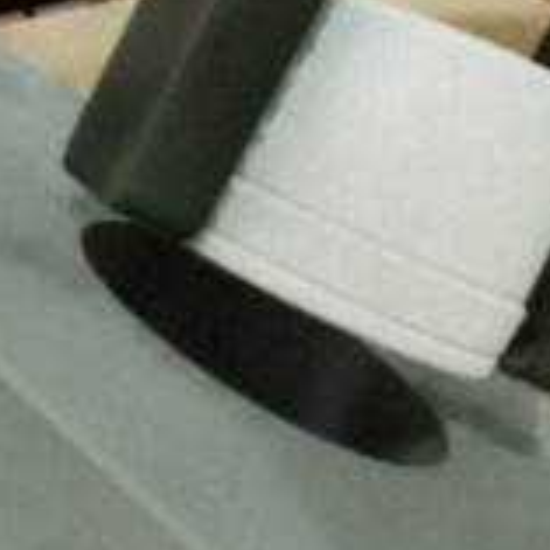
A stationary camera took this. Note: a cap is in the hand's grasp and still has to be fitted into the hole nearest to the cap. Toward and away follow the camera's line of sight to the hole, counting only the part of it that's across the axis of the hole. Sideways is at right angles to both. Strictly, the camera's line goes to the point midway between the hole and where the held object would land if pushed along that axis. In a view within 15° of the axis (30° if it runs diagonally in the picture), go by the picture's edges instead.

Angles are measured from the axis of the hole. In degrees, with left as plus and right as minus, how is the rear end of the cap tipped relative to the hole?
+5°

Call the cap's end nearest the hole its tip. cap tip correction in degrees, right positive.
-5

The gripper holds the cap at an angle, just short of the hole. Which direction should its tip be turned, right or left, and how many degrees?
Left, 5 degrees

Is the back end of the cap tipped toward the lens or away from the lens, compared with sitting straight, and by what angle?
Away from the lens, 7°
